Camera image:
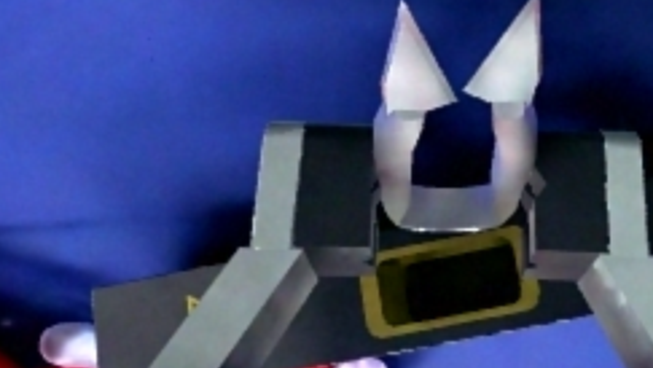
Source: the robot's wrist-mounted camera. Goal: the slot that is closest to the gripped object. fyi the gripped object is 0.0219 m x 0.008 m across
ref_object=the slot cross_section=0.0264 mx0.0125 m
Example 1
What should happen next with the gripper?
Swing the gripped object's back end 11 deg left and 5 deg down in the image, pivoting on its leading end. Roll it 9 deg counterclockwise, as seen from its back end. Move the gripped object 1.28 cm down in the image. Then slide it straight in.
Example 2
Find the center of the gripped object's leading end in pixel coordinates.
(448, 210)
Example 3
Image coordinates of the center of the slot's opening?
(447, 281)
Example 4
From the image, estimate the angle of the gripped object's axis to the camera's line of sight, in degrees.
10 deg
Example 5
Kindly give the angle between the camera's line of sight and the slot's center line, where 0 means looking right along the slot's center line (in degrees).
10 deg
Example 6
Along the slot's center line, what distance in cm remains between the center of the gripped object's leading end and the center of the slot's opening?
Hard to tell when looking along the axis: roughly 0.00 to 1.50 cm. A side view would settle it.
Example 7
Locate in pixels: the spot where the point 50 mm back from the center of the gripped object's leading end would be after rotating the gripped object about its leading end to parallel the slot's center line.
(383, 176)
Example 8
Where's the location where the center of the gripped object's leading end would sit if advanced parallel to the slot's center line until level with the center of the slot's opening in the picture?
(452, 212)
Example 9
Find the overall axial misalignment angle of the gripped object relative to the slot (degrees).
12 deg
